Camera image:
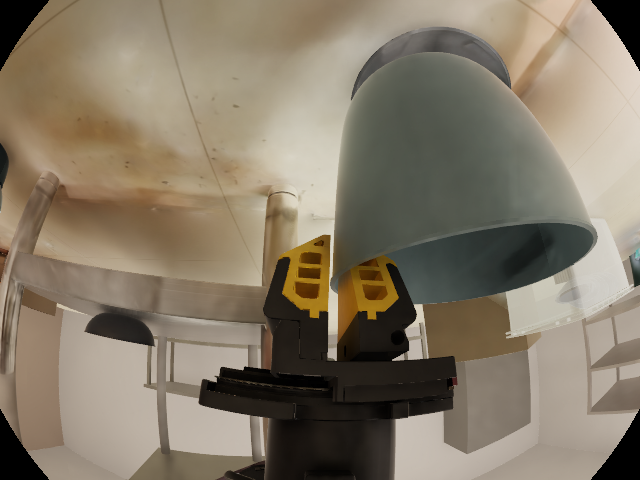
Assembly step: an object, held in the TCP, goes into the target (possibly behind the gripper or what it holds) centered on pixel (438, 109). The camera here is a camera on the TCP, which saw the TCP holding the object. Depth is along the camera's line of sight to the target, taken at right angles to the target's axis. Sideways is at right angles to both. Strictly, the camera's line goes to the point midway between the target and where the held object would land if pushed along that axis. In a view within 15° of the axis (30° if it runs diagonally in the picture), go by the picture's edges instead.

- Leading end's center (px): (429, 125)
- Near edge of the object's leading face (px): (387, 62)
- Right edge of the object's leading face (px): (502, 96)
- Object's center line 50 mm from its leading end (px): (442, 166)
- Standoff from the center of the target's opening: 26.2 mm
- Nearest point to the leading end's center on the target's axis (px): (447, 125)
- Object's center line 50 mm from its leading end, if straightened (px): (447, 165)
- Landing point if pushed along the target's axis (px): (420, 109)

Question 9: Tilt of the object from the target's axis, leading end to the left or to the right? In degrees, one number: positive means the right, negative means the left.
5

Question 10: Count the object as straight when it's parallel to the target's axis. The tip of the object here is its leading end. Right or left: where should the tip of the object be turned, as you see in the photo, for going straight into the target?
left

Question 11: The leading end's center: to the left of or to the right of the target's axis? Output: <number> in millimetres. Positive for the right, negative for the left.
-15.9

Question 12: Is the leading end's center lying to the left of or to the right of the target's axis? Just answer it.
Left
